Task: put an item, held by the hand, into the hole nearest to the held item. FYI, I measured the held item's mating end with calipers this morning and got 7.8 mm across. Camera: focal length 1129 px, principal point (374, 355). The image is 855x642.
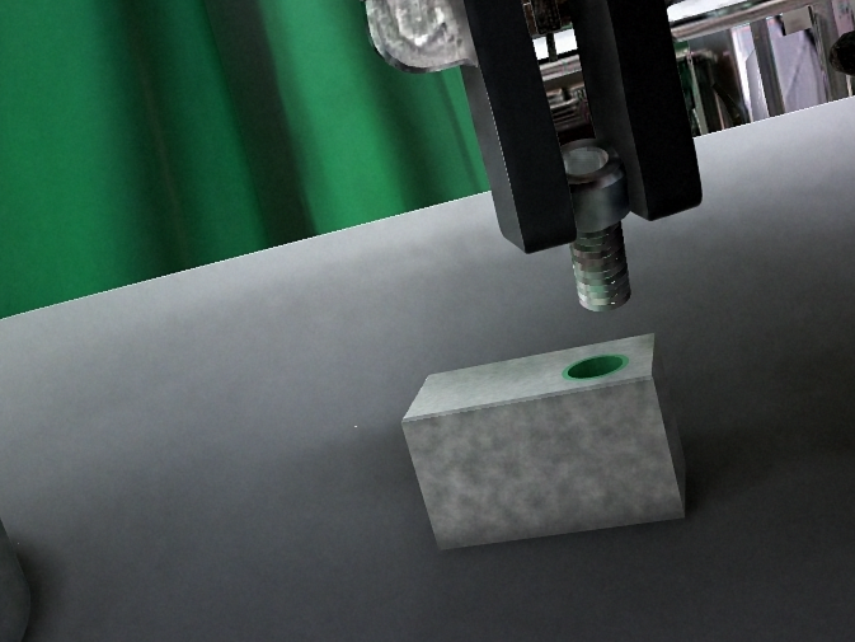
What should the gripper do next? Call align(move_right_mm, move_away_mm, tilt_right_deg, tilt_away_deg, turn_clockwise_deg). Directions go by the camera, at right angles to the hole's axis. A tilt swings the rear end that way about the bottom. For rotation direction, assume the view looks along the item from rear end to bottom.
align(-3.9, -3.5, -3, 23, 0)
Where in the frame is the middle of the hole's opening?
(595, 367)
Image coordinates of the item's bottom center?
(604, 294)
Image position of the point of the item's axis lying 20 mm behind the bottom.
(587, 185)
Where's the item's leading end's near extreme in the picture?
(608, 310)
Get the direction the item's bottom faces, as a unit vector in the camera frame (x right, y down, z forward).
[0.25, 0.73, 0.63]
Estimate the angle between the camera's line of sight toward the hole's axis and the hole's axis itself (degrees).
71°
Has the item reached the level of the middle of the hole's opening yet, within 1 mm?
No
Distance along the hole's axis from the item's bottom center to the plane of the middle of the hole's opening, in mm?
9.8 mm
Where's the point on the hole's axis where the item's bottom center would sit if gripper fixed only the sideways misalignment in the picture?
(580, 306)
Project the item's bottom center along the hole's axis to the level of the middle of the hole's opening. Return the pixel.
(618, 354)
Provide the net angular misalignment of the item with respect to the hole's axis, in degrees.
23°
